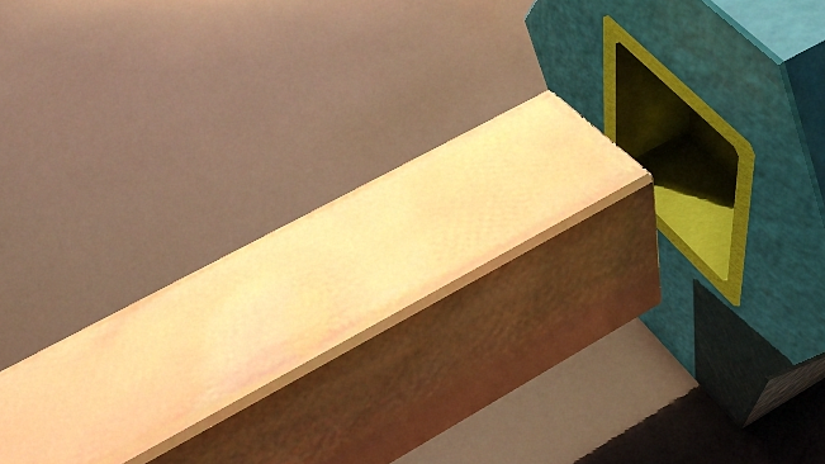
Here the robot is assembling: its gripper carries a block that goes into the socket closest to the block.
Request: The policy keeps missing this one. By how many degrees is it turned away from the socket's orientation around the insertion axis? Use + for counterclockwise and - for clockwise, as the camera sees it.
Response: 6°
